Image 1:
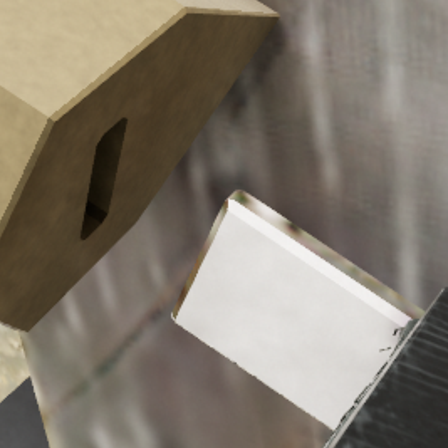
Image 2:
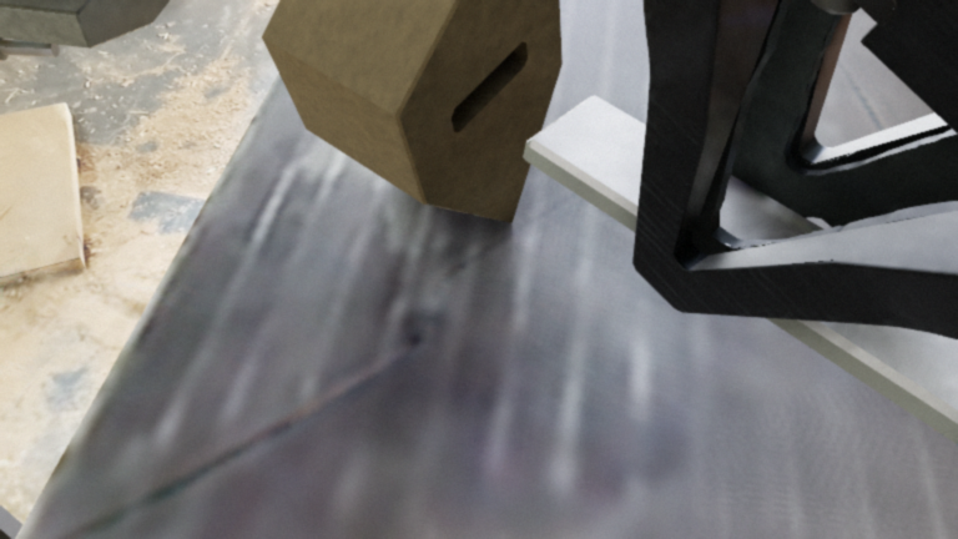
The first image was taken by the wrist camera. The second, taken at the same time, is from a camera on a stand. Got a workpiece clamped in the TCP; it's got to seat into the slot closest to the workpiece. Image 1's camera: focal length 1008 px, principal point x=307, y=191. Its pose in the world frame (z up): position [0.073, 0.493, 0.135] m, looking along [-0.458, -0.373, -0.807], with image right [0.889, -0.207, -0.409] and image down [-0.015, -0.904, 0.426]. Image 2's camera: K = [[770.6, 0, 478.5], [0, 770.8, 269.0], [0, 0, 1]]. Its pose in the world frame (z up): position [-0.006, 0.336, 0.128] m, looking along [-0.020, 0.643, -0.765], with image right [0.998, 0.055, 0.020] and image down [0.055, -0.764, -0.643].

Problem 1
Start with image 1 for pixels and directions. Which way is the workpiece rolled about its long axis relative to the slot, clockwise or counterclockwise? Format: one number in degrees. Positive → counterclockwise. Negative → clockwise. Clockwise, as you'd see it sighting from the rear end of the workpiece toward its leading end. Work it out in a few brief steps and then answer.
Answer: Across its leading end, its midline runs from x=167, y=306 to x=232, y=191
Matched to the slot, that would run from x=179, y=291 to x=220, y=204
So it's rolled about 18° clockwise
Answer: -18
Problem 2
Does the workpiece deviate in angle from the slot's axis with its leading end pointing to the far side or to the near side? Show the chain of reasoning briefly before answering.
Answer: If it were straight, the workpiece would be seen about 79° from end-on
It's seen about 84° from end-on
Its rear end leans 84 - 79 = 5° to the far side, so its leading end points to the near side
Answer: Near side
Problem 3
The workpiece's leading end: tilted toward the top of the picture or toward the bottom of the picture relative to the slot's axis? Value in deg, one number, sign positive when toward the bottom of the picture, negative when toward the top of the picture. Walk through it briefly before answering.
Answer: Leading end at x=198, y=250
20 mm back along its center line: x=332, y=340
If it were straight, that would be at x=332, y=339
The difference has a component of 0.4 px toward the bottom of the picture
At about 8.19 px/mm, that's 0.4 / 8.19 = 0.0 mm
Its rear end leans asin(0.0 / 20) = 0° that way
Answer: 0
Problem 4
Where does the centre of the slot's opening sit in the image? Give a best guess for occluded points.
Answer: x=102, y=182
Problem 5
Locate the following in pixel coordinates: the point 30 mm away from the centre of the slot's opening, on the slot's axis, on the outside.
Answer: x=299, y=312
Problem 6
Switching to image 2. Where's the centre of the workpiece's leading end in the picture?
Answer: x=555, y=122
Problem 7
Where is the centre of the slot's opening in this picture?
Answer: x=490, y=87
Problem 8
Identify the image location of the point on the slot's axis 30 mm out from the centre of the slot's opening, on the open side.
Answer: x=628, y=160
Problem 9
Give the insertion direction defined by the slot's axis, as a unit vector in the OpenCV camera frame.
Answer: [-0.76, -0.50, 0.40]
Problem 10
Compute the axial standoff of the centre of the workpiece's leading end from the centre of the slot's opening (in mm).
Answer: 15.2 mm
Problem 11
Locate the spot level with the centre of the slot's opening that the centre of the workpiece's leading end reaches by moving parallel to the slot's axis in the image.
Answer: x=489, y=87
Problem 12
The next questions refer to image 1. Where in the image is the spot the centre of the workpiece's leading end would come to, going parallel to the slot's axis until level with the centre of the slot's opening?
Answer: x=100, y=186
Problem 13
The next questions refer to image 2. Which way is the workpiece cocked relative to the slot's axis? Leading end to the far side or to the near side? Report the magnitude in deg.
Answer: 0 degrees
